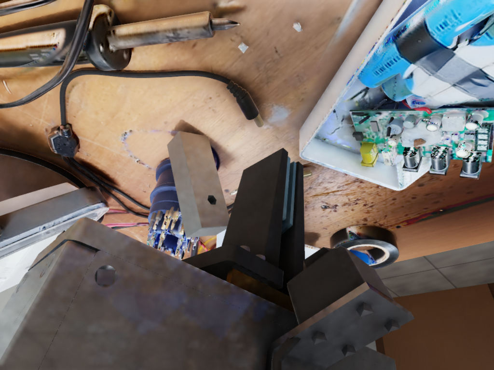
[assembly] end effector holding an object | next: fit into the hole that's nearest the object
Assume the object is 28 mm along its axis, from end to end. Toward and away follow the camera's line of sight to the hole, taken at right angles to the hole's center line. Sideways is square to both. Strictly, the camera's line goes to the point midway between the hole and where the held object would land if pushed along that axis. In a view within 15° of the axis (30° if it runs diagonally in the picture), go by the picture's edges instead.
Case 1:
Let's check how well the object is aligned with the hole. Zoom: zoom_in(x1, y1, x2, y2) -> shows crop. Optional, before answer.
zoom_in(160, 170, 260, 270)
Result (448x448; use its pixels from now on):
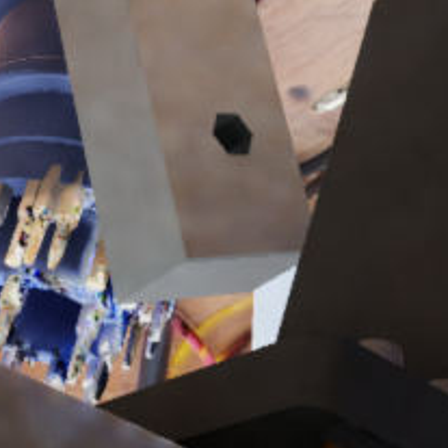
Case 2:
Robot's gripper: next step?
Swing the object's back end 5° up in the image, pivoting on its leading end. Shift the object 4 mm up in the image and 4 mm farther from the camera. Then guide it straight in.
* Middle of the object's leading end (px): [313, 109]
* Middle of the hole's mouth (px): [232, 134]
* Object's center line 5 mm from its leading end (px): [337, 97]
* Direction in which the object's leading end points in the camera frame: [-0.68, 0.35, 0.64]
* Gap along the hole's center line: 21 mm
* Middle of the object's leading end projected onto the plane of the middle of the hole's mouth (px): [230, 167]
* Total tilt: 5°
